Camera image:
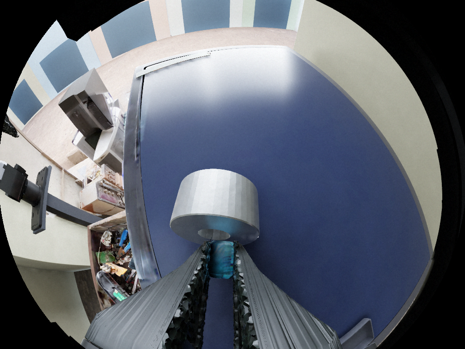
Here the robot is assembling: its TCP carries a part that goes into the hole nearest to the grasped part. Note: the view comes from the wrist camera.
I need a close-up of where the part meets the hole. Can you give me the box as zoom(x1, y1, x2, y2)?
zoom(180, 200, 280, 300)
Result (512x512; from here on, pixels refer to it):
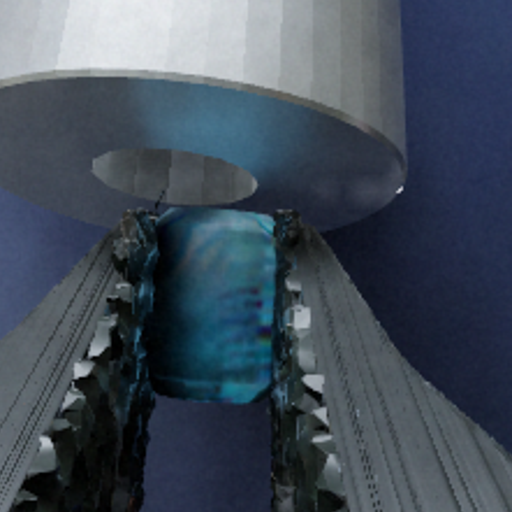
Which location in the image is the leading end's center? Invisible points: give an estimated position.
(220,214)
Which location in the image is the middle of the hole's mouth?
(174,179)
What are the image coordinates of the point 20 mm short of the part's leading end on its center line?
(209,380)
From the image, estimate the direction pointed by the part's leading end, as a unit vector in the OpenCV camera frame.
[0.06, -0.87, 0.50]
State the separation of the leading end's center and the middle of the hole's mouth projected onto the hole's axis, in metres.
0.0052 m
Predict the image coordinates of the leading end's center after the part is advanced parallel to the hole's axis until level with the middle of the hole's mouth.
(224,174)
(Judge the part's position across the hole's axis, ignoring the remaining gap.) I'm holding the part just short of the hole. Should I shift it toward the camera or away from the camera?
I should shift it away from the camera.
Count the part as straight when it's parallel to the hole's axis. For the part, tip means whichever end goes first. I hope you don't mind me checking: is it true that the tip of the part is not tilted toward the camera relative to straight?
No
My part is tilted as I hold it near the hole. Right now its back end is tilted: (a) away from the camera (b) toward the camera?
a
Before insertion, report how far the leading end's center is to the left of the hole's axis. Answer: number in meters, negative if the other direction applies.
-0.0060
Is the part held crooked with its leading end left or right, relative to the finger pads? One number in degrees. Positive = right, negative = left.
1.3
